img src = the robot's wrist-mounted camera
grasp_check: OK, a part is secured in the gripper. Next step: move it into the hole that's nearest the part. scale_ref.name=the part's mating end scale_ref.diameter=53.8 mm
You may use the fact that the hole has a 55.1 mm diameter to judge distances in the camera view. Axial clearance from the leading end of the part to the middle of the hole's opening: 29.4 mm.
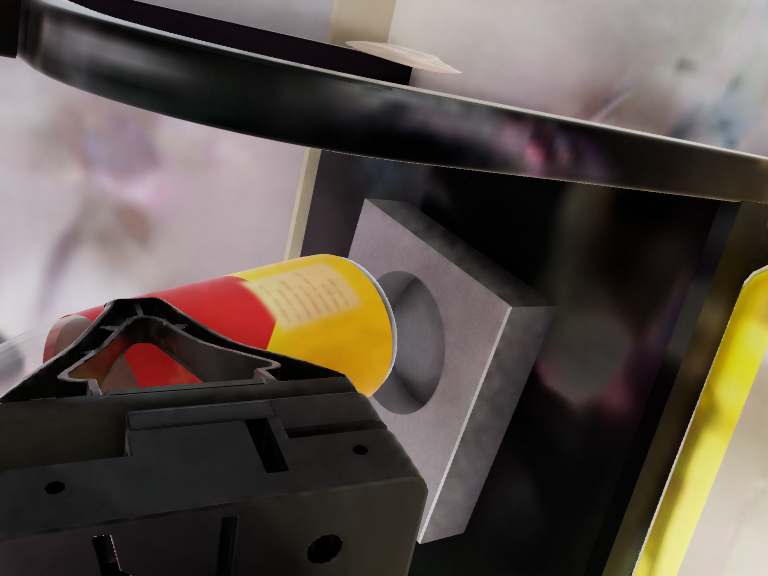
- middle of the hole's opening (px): x=397, y=342
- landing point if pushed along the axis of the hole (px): x=409, y=323
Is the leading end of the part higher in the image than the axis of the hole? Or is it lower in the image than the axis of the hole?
higher
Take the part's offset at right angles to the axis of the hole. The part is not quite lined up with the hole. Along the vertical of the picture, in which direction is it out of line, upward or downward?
Upward
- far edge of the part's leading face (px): x=297, y=330
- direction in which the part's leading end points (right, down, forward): [0.64, -0.20, 0.74]
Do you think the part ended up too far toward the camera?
Yes
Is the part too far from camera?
No
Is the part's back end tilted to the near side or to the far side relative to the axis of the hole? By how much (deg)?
near side, 11°
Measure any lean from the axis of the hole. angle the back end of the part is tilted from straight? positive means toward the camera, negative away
+11°
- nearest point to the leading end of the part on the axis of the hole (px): x=332, y=345
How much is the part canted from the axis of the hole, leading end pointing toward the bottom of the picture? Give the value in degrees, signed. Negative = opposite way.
-13
